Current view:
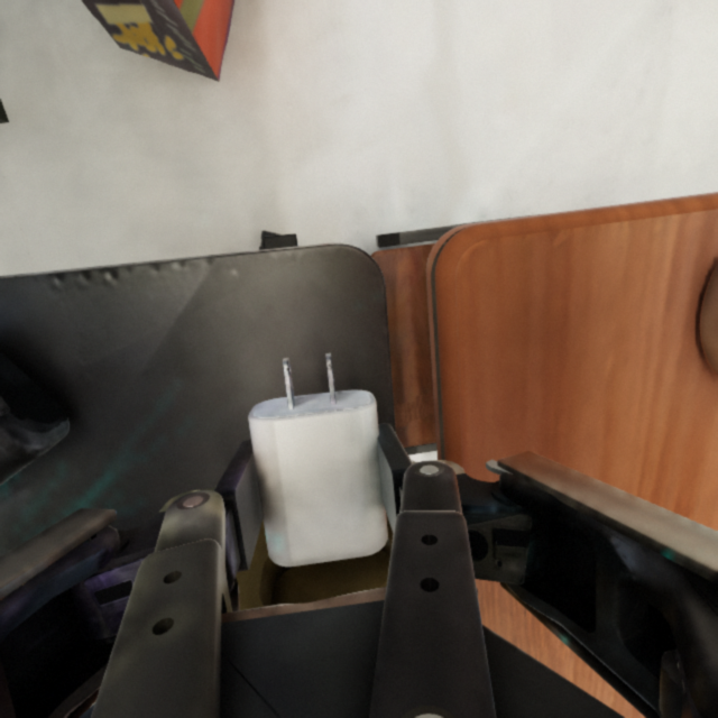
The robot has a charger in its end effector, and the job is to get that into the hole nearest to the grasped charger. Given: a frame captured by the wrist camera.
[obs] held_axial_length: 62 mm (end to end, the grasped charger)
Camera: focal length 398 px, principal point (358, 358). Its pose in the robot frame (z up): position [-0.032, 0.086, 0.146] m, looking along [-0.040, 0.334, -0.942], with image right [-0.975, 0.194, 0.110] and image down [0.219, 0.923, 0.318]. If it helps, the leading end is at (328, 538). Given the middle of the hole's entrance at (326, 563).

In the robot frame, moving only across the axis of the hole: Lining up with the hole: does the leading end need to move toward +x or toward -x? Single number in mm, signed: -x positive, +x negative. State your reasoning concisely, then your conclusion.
Move to the right ≈ -2.9 mm, along [-0.98, 0.00, -0.18]
Move further from the camera ≈ -5.2 mm, along [0.18, 0.00, -0.98]
x: -2.9 × -0.98 + -5.2 × 0.18 = 1.9 mm
So: -1.9
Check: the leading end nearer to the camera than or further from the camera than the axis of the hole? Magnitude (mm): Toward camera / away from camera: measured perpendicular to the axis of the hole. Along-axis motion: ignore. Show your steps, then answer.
Leading end at (328, 538), hole at (326, 563)
Gap along the axis ≈ 4.3 mm
Pushed straight in, it lands at (331, 548)
Its miss has a component of 12.1 px further from the camera
Scale that way ≈ 2.31 px/mm
Offset = 12.1 / 2.31 = 5.2 mm
So: further, 5.2 mm
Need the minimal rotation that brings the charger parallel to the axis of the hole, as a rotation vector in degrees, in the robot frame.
[-9, 0, 7]
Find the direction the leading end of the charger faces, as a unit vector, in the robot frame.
[0.12, 0.98, 0.15]
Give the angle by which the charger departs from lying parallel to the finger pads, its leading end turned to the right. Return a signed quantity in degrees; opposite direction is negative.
0
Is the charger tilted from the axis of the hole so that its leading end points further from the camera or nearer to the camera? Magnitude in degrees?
nearer, 8°
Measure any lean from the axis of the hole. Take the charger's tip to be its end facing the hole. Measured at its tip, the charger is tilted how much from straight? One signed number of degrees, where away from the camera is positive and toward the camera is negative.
-8°
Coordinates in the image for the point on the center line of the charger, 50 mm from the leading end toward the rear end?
(311, 393)
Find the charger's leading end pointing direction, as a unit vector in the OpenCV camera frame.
[0.09, 0.98, 0.18]
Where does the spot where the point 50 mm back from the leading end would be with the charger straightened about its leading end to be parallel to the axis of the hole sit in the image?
(291, 405)
